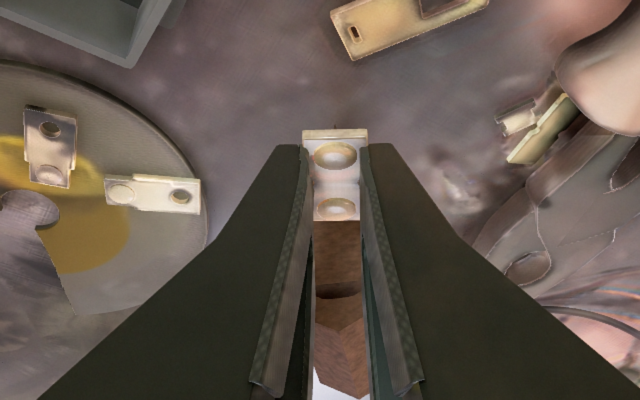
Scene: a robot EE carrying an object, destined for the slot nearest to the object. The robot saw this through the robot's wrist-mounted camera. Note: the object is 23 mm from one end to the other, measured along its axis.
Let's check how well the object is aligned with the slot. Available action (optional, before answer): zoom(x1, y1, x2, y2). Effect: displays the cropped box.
zoom(200, 60, 540, 400)
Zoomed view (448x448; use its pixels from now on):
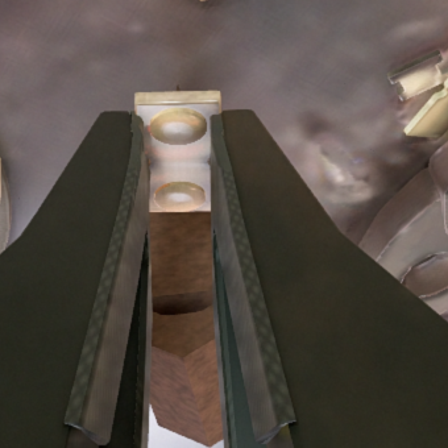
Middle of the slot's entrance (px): [182, 303]
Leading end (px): [180, 210]
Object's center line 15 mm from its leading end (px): [178, 143]
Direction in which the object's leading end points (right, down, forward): [0.03, 0.55, 0.84]
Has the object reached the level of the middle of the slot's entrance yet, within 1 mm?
No
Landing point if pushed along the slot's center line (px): [208, 321]
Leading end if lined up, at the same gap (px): [150, 193]
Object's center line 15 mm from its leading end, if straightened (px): [159, 127]
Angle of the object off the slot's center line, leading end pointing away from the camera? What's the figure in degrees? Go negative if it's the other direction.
13.0
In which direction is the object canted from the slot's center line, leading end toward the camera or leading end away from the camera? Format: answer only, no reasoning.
Away
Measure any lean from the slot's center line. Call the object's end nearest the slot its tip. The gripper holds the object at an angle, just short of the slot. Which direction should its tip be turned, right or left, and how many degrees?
Right, 6.6 degrees
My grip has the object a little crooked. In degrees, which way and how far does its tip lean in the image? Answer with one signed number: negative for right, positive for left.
6.6°
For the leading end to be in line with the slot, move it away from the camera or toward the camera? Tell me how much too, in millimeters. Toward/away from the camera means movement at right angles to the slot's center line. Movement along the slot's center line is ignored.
4.6 mm away
